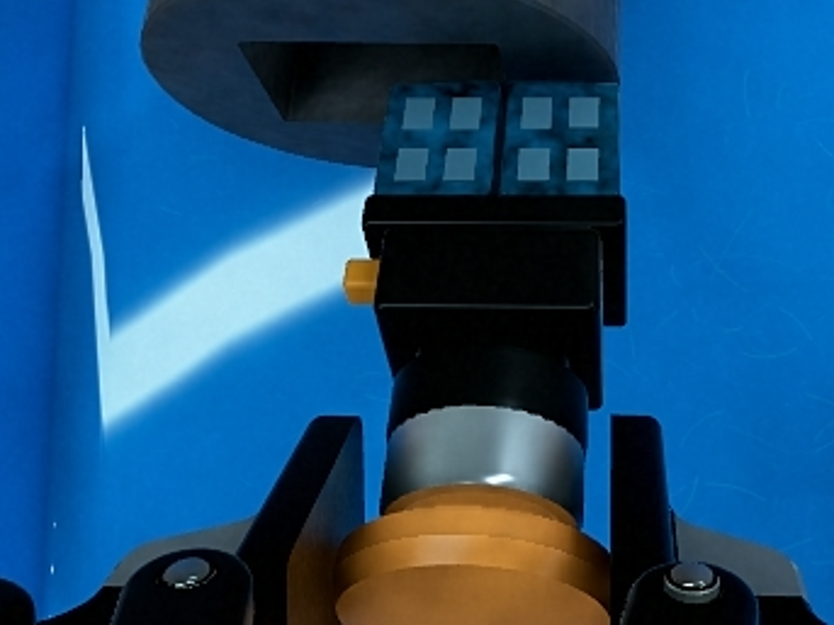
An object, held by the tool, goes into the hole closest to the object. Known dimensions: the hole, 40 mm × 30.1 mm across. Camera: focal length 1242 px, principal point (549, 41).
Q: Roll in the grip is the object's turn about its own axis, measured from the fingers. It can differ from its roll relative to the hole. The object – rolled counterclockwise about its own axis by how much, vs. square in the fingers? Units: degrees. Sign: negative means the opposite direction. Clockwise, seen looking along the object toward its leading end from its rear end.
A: +1
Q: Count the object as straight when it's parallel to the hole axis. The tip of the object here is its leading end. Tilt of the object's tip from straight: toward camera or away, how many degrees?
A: Away, 17°
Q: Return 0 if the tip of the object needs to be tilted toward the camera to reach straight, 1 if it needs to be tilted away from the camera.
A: 0
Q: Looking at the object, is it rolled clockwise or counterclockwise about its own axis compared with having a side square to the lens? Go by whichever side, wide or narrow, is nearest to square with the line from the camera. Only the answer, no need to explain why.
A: Counterclockwise
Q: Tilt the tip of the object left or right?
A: Left
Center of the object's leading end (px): (511, 112)
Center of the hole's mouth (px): (383, 85)
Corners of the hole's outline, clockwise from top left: (235, 41), (498, 43), (515, 125), (284, 121)
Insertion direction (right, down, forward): [0.04, -0.89, 0.46]
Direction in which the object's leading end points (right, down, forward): [0.04, -0.72, 0.69]
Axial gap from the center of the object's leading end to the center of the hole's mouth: 3.1 mm
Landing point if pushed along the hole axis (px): (512, 94)
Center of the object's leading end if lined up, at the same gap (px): (381, 103)
